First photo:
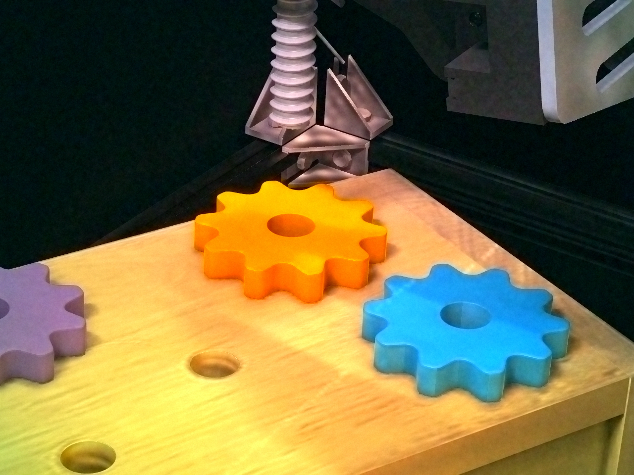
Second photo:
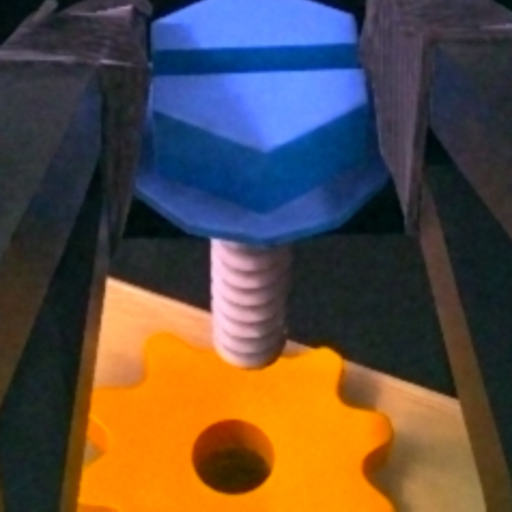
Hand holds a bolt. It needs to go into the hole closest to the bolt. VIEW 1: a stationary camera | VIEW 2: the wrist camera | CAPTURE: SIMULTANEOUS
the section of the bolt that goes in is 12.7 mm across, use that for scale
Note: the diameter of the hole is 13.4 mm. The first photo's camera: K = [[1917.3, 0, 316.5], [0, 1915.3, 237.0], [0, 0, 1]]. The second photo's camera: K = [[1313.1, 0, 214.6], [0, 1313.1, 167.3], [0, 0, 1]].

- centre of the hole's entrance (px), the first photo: (291, 224)
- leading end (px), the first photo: (289, 121)
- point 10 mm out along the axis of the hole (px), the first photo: (292, 193)
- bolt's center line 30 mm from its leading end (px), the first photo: (292, 21)
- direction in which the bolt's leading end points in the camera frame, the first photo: [-0.04, 0.86, 0.51]
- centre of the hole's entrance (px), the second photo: (233, 455)
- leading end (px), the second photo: (250, 338)
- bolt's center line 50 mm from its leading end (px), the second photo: (255, 112)
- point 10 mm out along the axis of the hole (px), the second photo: (234, 425)
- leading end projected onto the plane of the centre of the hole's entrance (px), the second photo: (245, 438)
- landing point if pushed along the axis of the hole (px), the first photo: (285, 218)

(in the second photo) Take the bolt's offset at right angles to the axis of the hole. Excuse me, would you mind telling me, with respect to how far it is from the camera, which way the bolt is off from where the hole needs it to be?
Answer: Too far from the camera

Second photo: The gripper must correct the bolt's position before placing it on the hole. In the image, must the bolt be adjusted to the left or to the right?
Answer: To the left

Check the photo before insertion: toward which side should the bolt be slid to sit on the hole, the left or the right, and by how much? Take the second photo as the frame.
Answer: The left, 1.8 mm

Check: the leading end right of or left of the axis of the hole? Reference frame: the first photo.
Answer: left

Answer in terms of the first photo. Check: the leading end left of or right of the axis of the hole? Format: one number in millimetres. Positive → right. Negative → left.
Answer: -1.5
